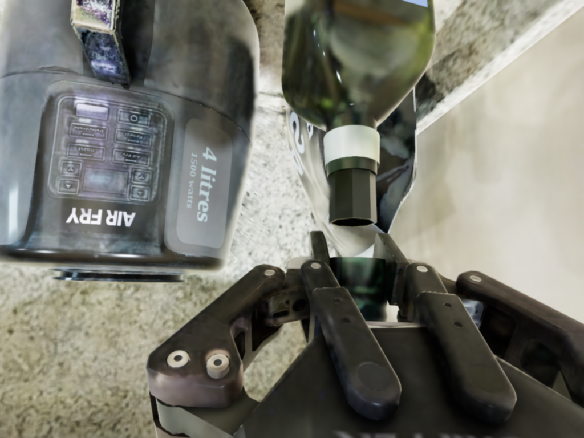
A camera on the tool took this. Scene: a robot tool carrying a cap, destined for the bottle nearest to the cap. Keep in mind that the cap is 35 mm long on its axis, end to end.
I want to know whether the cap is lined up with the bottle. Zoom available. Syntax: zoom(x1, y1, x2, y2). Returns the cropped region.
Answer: zoom(280, 180, 430, 330)
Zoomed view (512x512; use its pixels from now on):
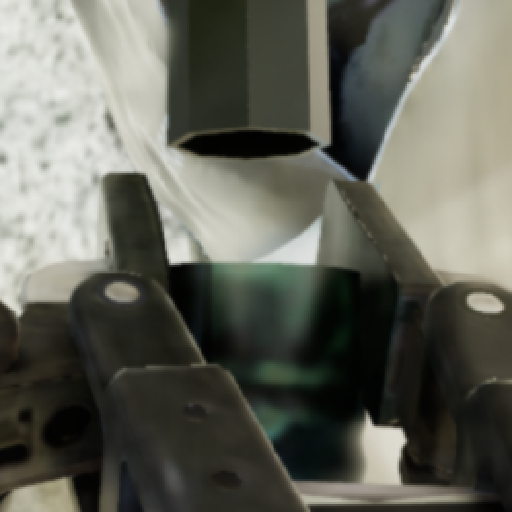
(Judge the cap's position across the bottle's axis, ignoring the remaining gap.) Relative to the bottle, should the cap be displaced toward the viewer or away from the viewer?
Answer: Away from the viewer
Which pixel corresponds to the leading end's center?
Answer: [251, 271]
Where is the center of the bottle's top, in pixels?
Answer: [247, 145]
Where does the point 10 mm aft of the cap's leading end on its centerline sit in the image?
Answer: [251, 341]
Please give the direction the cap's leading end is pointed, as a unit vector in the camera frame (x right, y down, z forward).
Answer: [0.03, -0.98, 0.21]
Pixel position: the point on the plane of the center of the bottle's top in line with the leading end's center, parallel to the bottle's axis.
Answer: [248, 130]
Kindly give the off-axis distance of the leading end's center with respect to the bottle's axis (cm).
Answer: 1.1
